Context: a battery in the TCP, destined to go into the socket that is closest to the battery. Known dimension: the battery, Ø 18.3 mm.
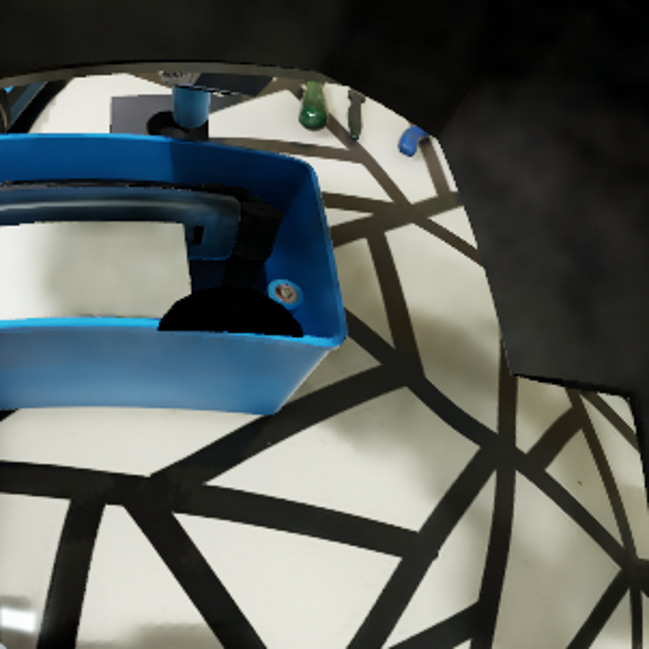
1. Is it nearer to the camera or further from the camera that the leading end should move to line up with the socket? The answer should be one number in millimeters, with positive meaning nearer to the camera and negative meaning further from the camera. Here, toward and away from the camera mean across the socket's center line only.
0

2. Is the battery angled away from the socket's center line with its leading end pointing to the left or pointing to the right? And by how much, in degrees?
1 degree right

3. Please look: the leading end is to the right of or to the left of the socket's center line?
right

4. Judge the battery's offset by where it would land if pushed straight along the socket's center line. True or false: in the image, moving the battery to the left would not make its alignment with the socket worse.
True

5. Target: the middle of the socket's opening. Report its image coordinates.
x=168, y=126

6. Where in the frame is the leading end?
x=190, y=115

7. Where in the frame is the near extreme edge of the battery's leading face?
x=190, y=128

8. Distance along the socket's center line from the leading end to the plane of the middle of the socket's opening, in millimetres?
Hard to tell at this size: roughly 1 to 38 mm. A closer look would settle it.

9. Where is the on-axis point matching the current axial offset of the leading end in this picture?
x=167, y=115

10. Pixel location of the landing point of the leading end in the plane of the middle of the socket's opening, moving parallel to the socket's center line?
x=190, y=126
